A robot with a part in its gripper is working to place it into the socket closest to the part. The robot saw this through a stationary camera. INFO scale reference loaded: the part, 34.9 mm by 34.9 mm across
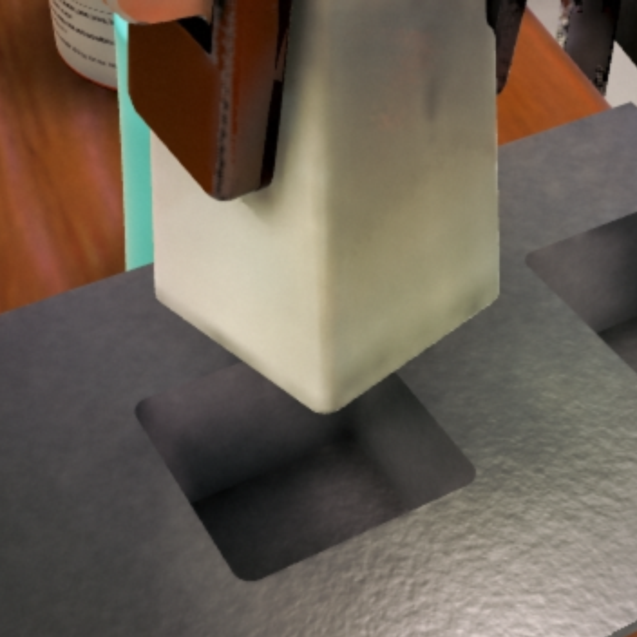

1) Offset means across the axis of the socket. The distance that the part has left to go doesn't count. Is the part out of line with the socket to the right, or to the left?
right
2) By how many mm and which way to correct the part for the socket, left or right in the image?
4 mm left
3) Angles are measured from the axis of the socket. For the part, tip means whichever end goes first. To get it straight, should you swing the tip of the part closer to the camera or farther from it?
farther
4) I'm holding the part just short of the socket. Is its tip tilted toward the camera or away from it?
Toward the camera.
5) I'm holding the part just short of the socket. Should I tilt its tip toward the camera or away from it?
Away from the camera.
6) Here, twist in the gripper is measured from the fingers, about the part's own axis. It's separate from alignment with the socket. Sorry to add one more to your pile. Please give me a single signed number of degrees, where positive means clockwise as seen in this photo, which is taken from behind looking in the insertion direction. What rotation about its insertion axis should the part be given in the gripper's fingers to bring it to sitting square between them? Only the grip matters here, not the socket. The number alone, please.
8.2
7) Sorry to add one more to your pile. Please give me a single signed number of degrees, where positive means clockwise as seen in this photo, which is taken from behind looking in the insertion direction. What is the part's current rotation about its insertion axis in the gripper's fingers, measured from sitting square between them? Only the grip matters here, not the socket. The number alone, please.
-8.2
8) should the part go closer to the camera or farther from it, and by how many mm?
closer to the camera, 10 mm
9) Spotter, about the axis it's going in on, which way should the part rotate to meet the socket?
Clockwise
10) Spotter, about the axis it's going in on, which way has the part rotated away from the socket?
Counterclockwise
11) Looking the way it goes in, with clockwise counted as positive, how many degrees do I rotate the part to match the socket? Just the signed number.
+15.3
